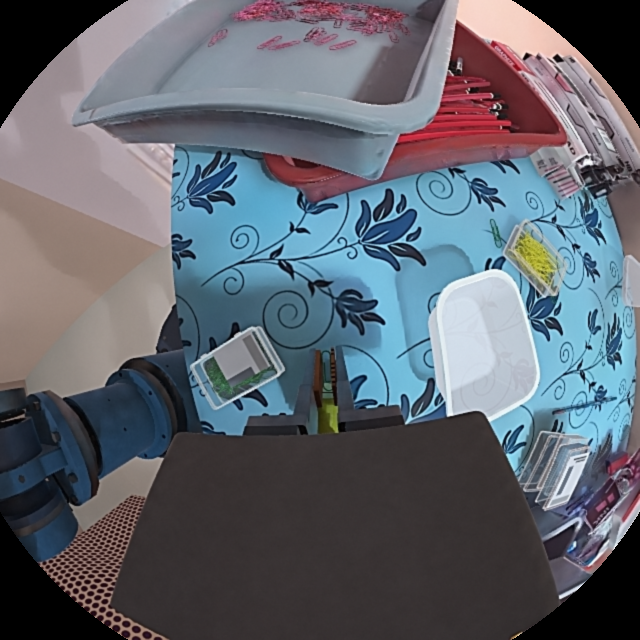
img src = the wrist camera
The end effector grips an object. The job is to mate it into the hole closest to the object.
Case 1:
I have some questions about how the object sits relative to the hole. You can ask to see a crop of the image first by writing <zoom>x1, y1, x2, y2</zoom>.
<zoom>290, 320, 390, 420</zoom>
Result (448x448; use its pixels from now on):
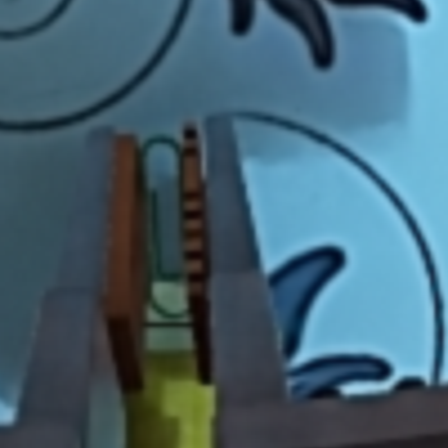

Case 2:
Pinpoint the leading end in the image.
(174, 319)

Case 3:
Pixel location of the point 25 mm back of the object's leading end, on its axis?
(166, 163)

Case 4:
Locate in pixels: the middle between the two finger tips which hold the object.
(165, 166)

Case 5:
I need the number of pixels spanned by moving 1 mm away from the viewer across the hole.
1.7

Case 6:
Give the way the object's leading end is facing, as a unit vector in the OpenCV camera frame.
[0.06, 0.99, 0.13]

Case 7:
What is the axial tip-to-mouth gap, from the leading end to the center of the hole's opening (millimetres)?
1.4 mm

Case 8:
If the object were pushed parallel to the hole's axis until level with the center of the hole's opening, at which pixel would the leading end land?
(174, 328)

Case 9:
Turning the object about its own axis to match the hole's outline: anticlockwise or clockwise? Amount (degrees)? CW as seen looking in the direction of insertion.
Can't tell exactly from this view: probably between 17° clockwise and 22° anticlockwise. A closer look or another angle would help.

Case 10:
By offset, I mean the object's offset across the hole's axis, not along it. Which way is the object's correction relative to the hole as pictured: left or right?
Left

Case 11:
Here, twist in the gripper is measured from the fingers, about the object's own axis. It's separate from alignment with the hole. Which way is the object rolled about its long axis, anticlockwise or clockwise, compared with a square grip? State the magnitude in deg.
Can't tell exactly from this view: somewhere between 9° clockwise and 31° anticlockwise. A closer look or another angle would help.

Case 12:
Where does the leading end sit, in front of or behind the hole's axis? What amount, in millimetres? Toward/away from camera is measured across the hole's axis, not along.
Hard to tell from this view: probably between 7.0 mm in front and 5.0 mm behind. I'd look again from closer, or from another side.

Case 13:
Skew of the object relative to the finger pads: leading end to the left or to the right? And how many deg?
left, 4°

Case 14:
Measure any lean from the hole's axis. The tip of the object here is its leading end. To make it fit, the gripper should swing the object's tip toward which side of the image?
Left

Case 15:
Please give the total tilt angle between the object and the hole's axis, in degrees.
9°
